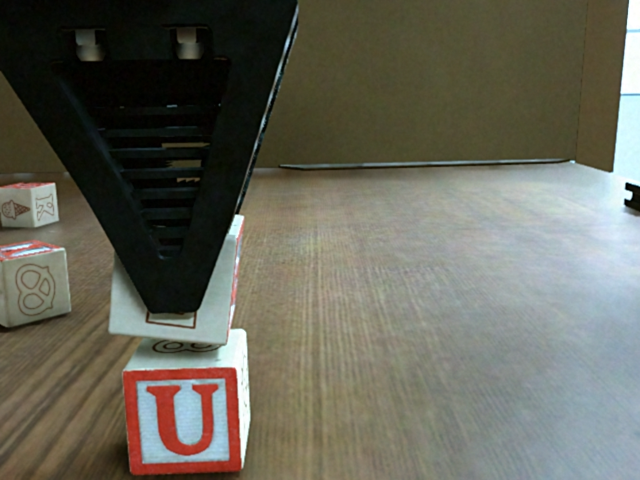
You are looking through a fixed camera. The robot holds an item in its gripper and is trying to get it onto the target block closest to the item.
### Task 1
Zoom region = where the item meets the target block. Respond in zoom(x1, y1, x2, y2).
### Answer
zoom(20, 160, 320, 460)
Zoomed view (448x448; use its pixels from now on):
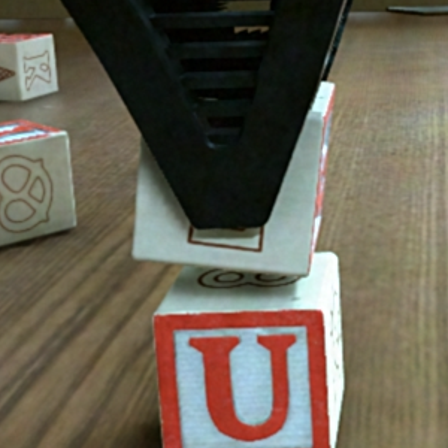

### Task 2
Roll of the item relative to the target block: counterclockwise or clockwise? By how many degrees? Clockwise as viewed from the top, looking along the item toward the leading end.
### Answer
Counterclockwise, 1.0°

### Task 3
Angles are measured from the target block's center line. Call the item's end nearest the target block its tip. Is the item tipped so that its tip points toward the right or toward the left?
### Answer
Its tip points toward the left.

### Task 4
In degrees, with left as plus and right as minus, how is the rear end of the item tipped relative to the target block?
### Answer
-8.5°

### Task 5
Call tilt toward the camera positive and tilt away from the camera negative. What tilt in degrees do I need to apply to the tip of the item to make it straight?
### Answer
+1.8°

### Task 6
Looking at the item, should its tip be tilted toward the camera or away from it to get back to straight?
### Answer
toward

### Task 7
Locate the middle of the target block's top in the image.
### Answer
[250, 280]

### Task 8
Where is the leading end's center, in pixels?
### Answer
[232, 244]

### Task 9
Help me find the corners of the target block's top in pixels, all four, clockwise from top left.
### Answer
[185, 255], [337, 251], [325, 307], [150, 313]

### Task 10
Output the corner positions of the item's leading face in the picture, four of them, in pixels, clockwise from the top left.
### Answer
[165, 211], [319, 227], [308, 281], [130, 262]

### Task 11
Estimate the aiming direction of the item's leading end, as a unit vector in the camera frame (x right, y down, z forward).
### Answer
[-0.13, 0.97, 0.21]

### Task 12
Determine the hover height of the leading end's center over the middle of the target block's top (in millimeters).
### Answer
7 mm

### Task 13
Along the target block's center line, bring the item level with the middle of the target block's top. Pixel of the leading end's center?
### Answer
[234, 281]

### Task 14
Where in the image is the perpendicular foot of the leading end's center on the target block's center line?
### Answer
[248, 243]

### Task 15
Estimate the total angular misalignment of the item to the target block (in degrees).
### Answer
8.6°

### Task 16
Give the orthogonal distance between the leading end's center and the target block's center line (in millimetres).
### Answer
3 mm
